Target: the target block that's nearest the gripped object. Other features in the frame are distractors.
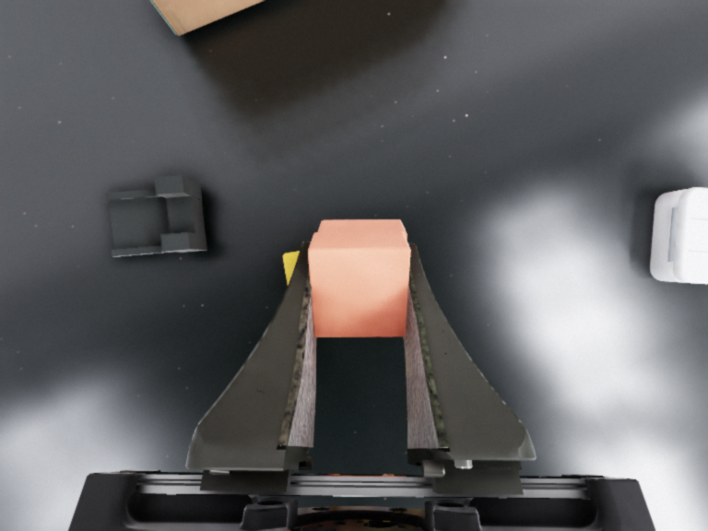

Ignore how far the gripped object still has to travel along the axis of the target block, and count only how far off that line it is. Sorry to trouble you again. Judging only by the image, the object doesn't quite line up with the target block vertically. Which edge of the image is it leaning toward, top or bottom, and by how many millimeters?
Top, 11.9 mm

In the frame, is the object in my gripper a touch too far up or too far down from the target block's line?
up

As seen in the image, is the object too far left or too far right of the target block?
Too far right

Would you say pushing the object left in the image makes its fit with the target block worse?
No

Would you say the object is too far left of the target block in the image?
No

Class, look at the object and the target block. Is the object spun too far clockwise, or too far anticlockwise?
clockwise

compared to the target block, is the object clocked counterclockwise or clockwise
clockwise

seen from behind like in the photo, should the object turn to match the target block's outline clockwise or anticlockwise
anticlockwise

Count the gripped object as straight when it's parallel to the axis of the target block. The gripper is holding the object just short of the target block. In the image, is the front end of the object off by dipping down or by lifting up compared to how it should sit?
up

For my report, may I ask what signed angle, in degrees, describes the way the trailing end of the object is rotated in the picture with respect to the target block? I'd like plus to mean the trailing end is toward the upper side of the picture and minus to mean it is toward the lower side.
-23°

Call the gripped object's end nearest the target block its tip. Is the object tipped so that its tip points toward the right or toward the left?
Its tip points toward the right.

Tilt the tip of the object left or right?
Left

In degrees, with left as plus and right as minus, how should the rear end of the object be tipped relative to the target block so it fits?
-4°
